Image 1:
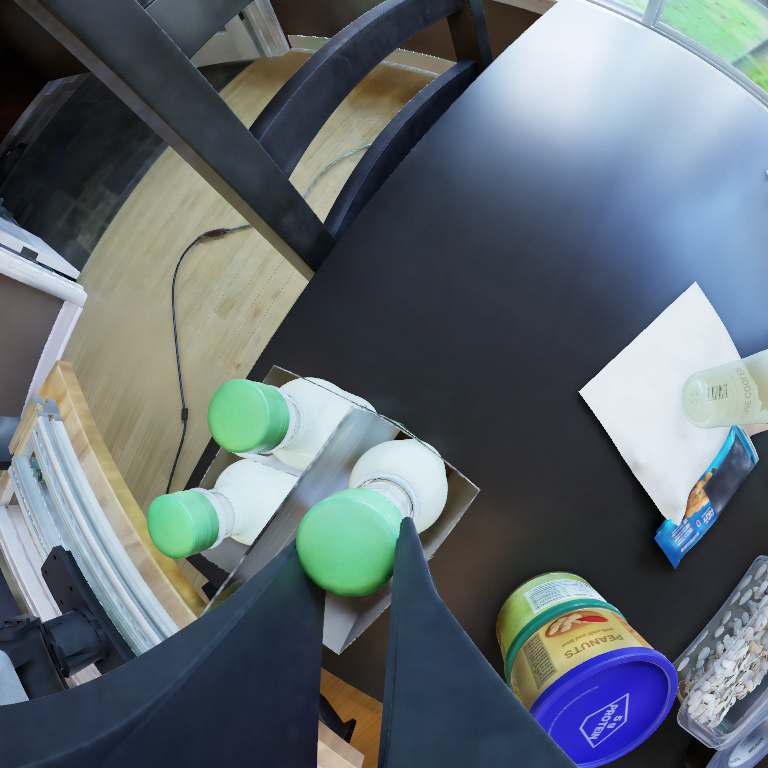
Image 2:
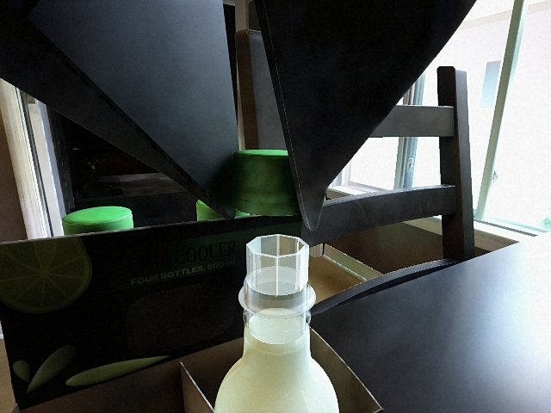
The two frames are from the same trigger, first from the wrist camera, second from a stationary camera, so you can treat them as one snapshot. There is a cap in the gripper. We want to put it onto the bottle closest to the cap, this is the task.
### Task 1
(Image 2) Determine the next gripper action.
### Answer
Shift the cap 1 mm to the right. Then guide it straight on.
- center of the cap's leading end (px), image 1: (359, 533)
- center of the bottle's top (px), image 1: (372, 519)
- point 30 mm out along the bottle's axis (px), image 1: (349, 546)
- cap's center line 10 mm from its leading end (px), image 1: (351, 542)
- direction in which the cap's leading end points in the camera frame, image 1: [0.13, 0.17, 0.98]
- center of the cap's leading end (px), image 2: (272, 205)
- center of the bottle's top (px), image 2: (277, 245)
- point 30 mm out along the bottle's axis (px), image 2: (277, 153)
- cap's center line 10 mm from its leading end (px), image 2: (273, 174)
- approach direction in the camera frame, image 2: [0.00, 0.96, 0.26]
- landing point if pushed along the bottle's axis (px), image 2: (272, 245)
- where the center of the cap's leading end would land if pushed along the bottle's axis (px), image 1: (369, 523)
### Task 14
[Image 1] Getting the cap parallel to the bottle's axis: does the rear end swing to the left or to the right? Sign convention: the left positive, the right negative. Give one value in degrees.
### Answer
+0.8
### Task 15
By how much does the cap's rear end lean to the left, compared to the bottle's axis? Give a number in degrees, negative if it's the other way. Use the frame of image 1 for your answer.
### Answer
-0.8
